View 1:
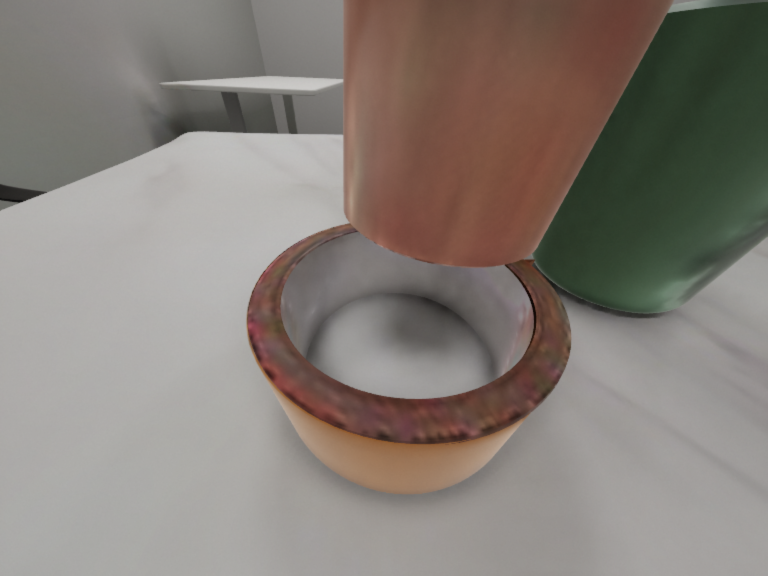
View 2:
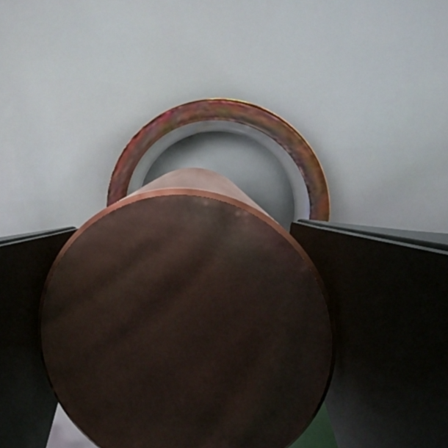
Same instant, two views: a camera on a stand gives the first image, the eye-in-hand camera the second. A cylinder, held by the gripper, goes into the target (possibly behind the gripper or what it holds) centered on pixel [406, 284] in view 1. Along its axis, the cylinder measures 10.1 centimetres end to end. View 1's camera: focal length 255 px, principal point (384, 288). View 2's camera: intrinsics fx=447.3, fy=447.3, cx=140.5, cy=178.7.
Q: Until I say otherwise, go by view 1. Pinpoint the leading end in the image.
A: (438, 215)

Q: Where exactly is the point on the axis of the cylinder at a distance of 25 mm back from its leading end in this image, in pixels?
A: (472, 74)

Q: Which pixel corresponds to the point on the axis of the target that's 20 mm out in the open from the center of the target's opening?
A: (413, 228)

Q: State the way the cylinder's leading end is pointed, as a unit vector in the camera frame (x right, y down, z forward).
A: [-0.10, 0.76, 0.64]

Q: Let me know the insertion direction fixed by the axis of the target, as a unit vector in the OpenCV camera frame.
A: [-0.03, 0.76, 0.65]

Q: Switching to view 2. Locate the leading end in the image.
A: (192, 226)

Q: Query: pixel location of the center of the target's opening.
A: (214, 211)

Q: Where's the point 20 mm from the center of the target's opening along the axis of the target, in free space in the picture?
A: (214, 214)

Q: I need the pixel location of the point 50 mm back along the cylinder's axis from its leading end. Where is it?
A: (187, 257)

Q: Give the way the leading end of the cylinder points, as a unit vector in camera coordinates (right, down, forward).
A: [0.14, -0.05, 0.99]

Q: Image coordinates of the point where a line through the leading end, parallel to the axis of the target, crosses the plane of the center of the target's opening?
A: (195, 220)

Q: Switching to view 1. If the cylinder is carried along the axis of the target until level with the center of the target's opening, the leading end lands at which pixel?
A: (422, 301)

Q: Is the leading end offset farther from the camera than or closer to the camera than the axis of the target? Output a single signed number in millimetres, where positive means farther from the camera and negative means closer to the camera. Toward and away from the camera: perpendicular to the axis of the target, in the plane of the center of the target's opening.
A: -7

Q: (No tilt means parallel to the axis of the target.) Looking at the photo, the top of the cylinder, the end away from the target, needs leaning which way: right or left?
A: left

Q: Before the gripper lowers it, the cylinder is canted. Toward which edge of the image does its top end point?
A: Right

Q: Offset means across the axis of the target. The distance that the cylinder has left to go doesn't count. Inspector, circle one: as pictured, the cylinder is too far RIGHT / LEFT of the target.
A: Right

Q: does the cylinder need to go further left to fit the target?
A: yes

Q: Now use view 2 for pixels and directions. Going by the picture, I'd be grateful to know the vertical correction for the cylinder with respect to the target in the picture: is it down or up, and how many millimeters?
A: Up, 4 mm
